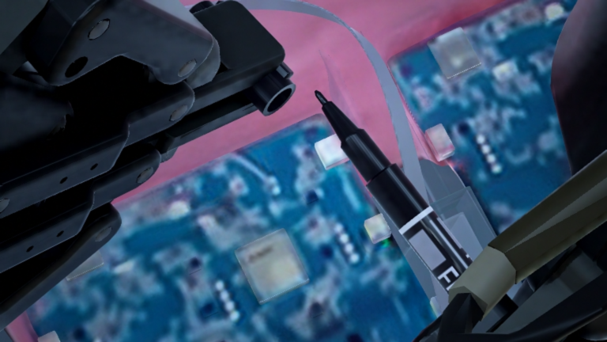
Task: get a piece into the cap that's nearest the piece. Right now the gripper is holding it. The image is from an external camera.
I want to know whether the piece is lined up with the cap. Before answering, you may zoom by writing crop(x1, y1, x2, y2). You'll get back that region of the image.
crop(250, 30, 410, 190)
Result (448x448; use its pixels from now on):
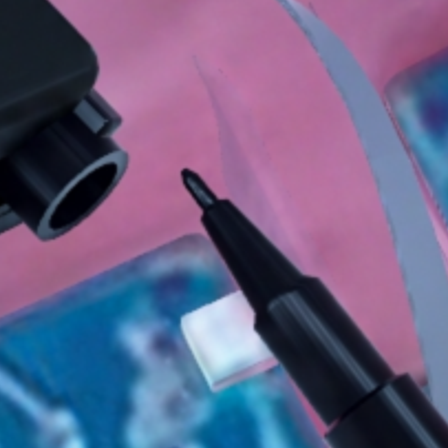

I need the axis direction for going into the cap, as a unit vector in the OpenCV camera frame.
[-0.66, -0.70, 0.27]

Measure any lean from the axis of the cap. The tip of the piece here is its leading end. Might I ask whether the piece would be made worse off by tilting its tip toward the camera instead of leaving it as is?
Yes

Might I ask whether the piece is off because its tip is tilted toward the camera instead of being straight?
Yes

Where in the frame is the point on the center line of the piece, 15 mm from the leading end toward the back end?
(286, 303)

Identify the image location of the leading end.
(183, 169)

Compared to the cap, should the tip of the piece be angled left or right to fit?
Left.

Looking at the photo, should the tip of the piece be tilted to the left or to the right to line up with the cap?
To the left.

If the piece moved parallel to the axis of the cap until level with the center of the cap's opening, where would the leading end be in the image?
(153, 137)

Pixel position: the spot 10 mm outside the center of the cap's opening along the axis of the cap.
(156, 274)

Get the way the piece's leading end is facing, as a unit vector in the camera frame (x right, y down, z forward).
[-0.61, -0.79, 0.10]

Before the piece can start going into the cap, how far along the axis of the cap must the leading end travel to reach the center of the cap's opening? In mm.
4 mm

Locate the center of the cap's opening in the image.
(82, 195)

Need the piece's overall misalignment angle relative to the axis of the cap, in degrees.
12
